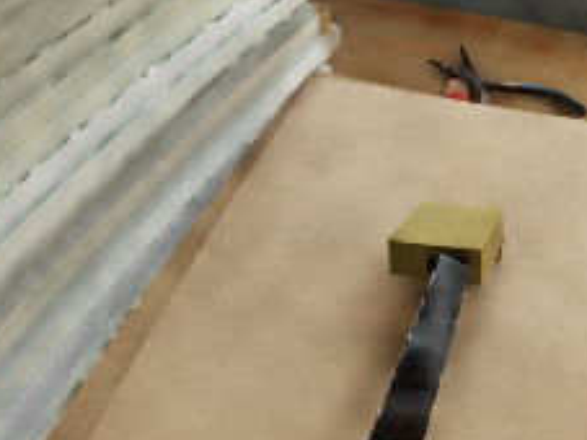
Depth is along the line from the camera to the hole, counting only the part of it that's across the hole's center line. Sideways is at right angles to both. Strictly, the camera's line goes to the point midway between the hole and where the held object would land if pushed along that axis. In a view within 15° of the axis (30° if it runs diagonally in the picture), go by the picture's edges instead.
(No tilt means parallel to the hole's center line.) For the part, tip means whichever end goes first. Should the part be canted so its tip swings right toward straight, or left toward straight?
Right
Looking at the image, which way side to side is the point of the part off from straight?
Left
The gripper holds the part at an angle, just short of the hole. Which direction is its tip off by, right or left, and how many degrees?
Left, 7 degrees
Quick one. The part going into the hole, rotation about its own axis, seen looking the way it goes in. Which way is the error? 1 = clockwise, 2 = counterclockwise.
1
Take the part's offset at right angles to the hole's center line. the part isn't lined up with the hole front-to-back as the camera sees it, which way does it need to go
back, away from the camera
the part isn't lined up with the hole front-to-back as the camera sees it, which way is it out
forward, toward the camera
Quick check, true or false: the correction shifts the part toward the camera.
False
